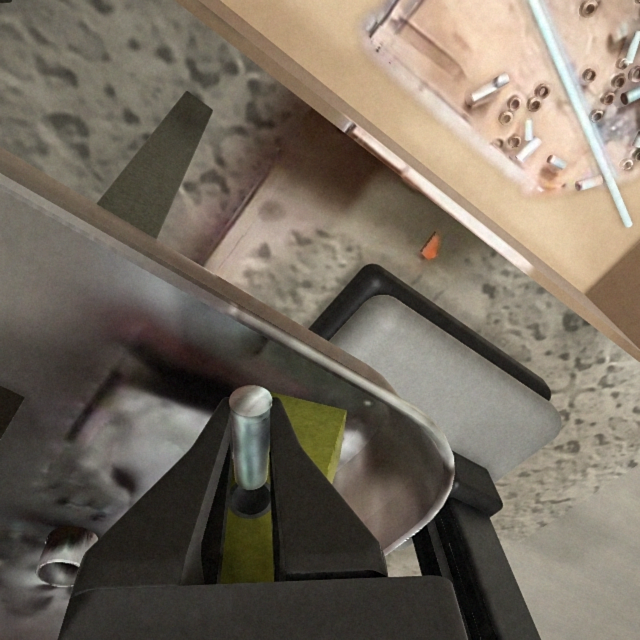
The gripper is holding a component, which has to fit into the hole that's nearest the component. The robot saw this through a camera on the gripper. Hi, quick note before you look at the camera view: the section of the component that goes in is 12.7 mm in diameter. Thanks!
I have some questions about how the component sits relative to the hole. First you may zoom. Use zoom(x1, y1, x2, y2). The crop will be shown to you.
zoom(120, 330, 330, 540)
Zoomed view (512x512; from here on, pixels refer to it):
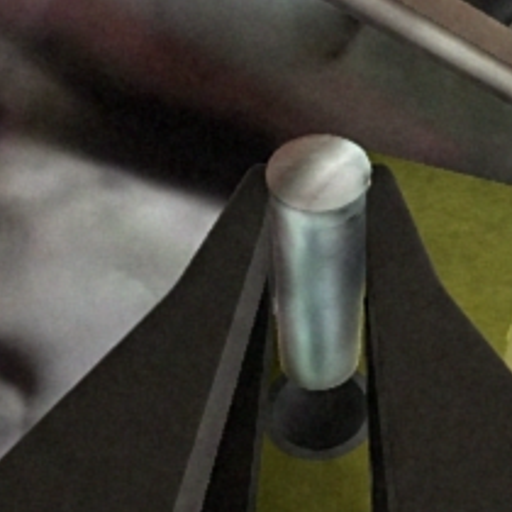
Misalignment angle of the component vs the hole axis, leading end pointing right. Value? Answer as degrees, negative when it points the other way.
0
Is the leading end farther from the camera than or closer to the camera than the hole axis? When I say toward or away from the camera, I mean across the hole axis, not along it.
farther
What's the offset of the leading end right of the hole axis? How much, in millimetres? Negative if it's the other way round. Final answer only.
-0.1
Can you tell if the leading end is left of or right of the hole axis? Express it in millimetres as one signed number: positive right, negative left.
-0.1
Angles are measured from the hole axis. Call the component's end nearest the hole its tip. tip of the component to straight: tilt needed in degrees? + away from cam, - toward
-4°
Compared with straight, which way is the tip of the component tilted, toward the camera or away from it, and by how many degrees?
Away from the camera, 4°
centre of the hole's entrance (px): (320, 408)
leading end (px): (319, 357)
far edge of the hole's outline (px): (320, 369)
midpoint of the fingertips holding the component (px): (321, 195)
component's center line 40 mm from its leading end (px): (318, 174)
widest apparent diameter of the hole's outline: 95 px
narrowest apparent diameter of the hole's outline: 79 px
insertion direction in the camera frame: [-0.08, 0.83, 0.55]
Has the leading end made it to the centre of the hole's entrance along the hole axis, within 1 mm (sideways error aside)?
no
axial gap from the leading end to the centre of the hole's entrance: 7.8 mm
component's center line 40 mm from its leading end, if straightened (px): (320, 159)
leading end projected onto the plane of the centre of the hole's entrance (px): (319, 390)
